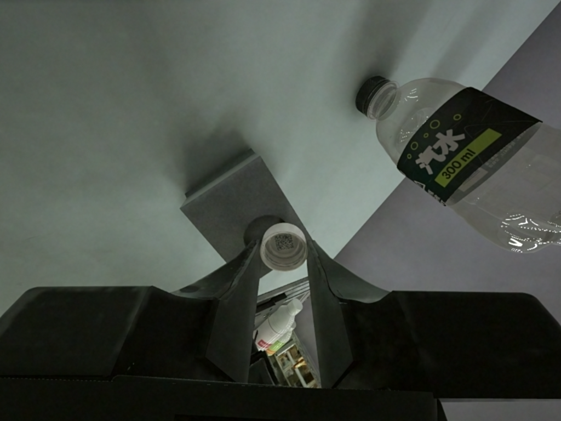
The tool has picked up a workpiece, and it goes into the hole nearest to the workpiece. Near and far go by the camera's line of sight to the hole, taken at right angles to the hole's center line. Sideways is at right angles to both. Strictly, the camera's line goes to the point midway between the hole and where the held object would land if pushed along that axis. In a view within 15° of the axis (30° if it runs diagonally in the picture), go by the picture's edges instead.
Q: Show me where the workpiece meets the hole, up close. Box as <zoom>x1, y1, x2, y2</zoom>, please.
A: <zoom>230, 180, 350, 300</zoom>
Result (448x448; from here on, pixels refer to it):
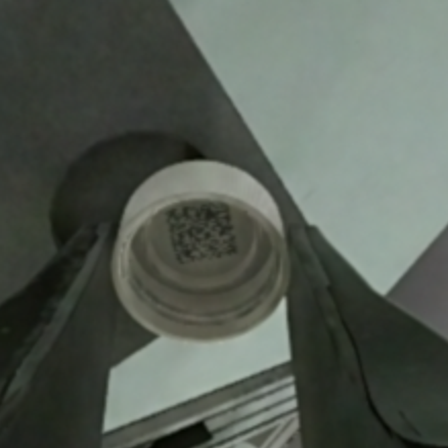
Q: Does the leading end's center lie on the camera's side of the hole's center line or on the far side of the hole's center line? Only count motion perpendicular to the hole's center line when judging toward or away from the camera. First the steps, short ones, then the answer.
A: Leading end at [201, 229], hole at [138, 213]
Gap along the axis ≈ 9.2 mm
Pushed straight in, it lands at [190, 209]
Its miss has a component of 19.5 px away from the camera
Scale that way ≈ 4.64 px/mm
Offset = 19.5 / 4.64 = 4.2 mm
Final answer: Far side
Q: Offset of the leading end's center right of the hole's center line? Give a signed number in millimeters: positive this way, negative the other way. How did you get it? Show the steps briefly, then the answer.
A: Leading end at [201, 229], hole at [138, 213]
Gap along the axis ≈ 9.2 mm
Pushed straight in, it lands at [190, 209]
Its miss has a component of 48.6 px right
Scale that way ≈ 5.19 px/mm
Offset = 48.6 / 5.19 = 9.4 mm
Final answer: 9.4
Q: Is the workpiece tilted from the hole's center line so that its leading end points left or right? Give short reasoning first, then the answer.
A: Leading end at [201, 229]
10 mm back along its center line: [200, 258]
If it were straight, that would be at [215, 254]
The difference has a component of 15.3 px left
At about 5.78 px/mm, that's 15.3 / 5.78 = 2.6 mm
Its rear end leans asin(2.6 / 10) = 15° that way, so its leading end points right
Final answer: Right
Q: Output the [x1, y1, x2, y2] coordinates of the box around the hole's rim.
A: [49, 130, 223, 291]
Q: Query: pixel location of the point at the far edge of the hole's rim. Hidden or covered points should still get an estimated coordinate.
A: [172, 281]
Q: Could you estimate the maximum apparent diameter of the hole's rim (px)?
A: 176
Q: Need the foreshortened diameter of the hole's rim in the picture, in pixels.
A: 158
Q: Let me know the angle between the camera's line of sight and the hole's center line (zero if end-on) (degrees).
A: 26
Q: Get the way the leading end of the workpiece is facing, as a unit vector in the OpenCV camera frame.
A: [0.03, -0.38, 0.93]
